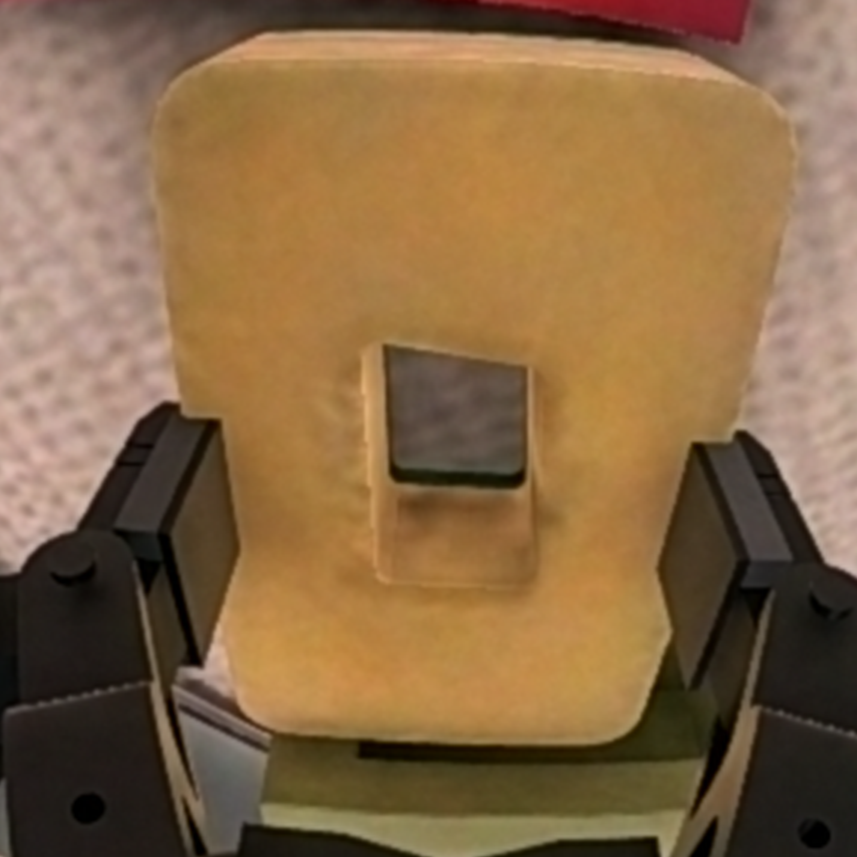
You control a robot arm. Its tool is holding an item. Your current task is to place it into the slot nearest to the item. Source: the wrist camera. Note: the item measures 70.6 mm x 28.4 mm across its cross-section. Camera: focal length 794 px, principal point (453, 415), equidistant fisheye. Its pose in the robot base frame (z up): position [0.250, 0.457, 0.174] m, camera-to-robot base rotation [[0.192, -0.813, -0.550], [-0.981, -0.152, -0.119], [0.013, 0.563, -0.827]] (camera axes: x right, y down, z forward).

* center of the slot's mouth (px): (548, 697)

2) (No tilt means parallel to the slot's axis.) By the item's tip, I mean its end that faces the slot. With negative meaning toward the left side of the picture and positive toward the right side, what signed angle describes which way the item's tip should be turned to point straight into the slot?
-2°

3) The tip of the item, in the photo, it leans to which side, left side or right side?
right

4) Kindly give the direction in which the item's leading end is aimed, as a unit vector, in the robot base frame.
[-0.99, -0.15, 0.01]
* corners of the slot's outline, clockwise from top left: (362, 630), (707, 637), (741, 756), (351, 758)

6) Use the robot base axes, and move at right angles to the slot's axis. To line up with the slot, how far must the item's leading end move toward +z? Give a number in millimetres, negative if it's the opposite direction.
+1.8
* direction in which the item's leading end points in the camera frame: [-0.05, 0.83, 0.55]

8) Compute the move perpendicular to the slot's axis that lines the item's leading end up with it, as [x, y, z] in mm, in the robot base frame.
[2.5, -20.9, 1.8]

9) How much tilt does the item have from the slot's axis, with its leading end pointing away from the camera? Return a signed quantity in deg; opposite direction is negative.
0
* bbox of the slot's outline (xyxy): [351, 630, 741, 758]
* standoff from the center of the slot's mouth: 1.0 mm
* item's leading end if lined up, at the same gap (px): (549, 694)

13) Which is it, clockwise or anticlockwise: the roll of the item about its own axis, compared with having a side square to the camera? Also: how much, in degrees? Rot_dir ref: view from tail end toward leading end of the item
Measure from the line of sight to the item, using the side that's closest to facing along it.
anticlockwise, 1°

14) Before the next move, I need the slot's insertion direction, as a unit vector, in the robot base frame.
[-0.99, -0.12, 0.00]

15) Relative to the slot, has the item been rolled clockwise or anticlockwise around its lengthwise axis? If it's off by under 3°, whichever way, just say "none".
none

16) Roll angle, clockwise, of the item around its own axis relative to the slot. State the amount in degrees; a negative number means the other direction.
+1
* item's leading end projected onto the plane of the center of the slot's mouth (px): (438, 687)
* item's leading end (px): (439, 684)
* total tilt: 2°
